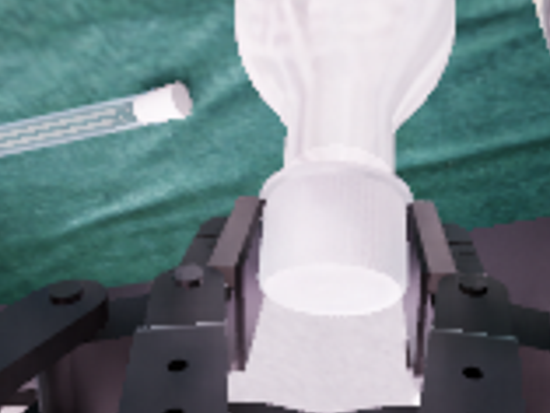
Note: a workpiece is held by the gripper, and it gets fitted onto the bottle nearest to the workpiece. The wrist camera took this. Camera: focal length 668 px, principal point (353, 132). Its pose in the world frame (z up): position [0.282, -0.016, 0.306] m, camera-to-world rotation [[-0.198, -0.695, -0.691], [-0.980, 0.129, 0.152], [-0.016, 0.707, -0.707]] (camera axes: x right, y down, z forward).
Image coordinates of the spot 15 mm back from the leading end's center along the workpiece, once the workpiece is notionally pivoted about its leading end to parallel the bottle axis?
(334, 254)
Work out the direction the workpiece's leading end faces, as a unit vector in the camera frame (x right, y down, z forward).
[0.02, -0.82, 0.57]
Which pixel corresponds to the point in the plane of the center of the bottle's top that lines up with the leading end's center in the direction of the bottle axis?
(337, 183)
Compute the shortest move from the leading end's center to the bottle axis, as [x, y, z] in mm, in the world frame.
[-0.4, -0.1, 0.0]
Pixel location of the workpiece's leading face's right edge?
(411, 203)
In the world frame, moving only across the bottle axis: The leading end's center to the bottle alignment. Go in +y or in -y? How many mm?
0 mm
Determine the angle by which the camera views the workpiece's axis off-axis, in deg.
61
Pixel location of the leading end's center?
(336, 200)
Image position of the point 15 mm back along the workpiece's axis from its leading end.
(333, 261)
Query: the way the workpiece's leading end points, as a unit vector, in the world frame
[0.17, -0.04, -0.98]
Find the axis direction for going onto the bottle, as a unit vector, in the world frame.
[0.00, 0.00, -1.00]
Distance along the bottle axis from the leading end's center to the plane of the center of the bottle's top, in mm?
5 mm
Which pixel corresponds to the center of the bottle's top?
(338, 184)
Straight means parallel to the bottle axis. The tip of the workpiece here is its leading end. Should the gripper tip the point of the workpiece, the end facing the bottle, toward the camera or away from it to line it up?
Away from it
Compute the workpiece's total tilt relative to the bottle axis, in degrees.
10
